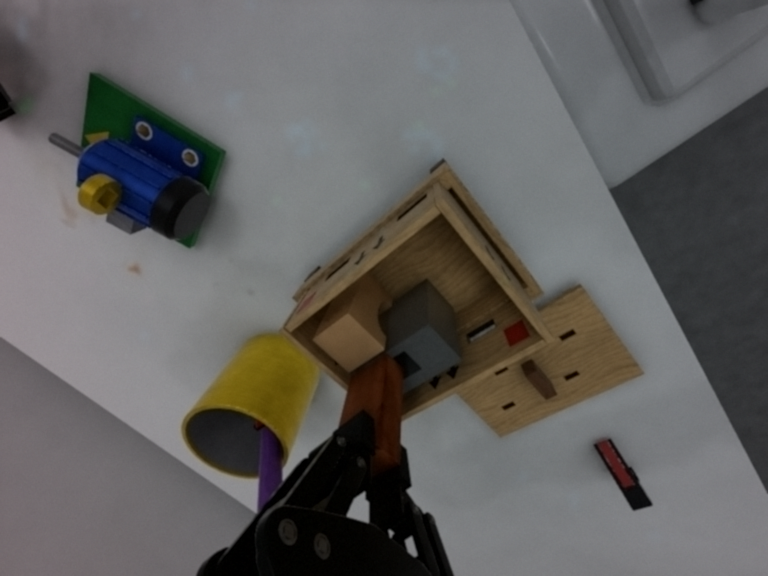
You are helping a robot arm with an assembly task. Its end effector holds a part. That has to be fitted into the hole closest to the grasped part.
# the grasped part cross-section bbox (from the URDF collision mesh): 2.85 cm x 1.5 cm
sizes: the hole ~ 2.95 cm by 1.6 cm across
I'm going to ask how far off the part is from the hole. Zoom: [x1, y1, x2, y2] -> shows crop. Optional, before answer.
[310, 300, 450, 440]
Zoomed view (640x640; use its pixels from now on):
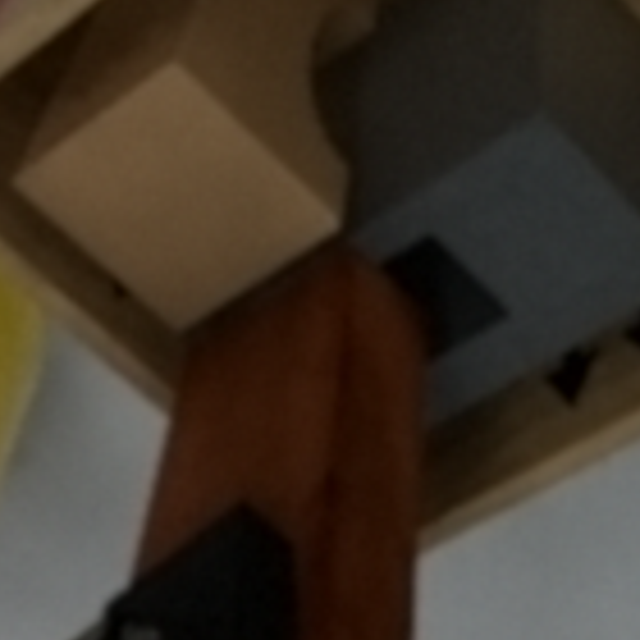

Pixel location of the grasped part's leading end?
(305, 331)

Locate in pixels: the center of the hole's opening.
(381, 328)

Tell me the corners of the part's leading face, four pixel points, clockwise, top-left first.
(183, 346), (352, 238), (430, 316), (260, 418)

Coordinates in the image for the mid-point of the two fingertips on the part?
(276, 636)

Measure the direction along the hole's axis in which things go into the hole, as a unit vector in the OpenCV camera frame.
[0.10, -0.46, 0.88]

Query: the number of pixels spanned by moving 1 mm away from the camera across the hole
6.1

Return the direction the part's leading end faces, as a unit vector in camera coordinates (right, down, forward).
[0.08, -0.45, 0.89]

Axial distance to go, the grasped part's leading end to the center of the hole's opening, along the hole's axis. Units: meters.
0.0011 m

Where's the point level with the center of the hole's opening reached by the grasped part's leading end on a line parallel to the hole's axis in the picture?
(306, 326)

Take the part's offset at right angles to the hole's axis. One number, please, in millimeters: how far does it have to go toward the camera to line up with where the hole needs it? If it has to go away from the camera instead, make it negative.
+1.4 mm

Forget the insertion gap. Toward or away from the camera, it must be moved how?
Toward the camera

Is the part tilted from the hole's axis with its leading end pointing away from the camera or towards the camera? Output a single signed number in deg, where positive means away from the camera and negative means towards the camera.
1
